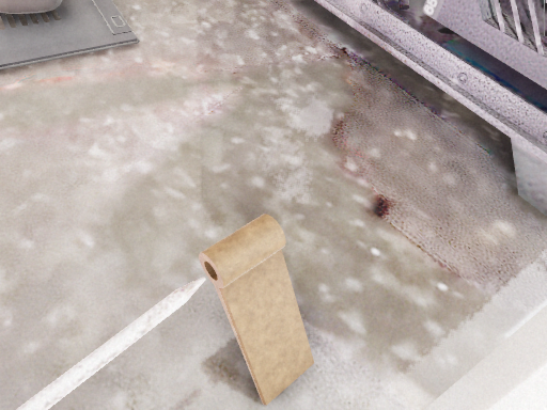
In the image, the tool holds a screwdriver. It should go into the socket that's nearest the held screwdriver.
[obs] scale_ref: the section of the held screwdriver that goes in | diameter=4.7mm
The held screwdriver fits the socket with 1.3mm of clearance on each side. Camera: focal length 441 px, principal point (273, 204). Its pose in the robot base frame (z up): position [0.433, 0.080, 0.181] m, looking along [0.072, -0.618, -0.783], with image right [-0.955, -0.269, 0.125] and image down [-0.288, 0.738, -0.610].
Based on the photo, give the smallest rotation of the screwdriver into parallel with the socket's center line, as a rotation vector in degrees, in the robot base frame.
[3, -2, -3]

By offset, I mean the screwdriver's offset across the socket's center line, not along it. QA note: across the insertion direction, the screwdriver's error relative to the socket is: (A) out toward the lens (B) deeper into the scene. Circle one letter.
A

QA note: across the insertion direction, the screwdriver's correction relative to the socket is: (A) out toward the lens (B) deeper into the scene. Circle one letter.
B

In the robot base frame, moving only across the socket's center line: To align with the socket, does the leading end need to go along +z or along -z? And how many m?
0.004 m -z

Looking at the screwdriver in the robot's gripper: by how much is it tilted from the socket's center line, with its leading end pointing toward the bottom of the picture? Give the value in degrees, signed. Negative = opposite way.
-4

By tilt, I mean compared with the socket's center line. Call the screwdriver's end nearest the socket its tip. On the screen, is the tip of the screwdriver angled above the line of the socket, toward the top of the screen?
Yes
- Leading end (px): (204, 278)
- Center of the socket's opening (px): (210, 270)
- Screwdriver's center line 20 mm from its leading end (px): (149, 319)
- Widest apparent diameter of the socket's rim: 22 px
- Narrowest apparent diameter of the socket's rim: 7 px

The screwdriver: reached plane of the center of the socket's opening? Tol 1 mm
No
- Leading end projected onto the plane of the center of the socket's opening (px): (216, 270)
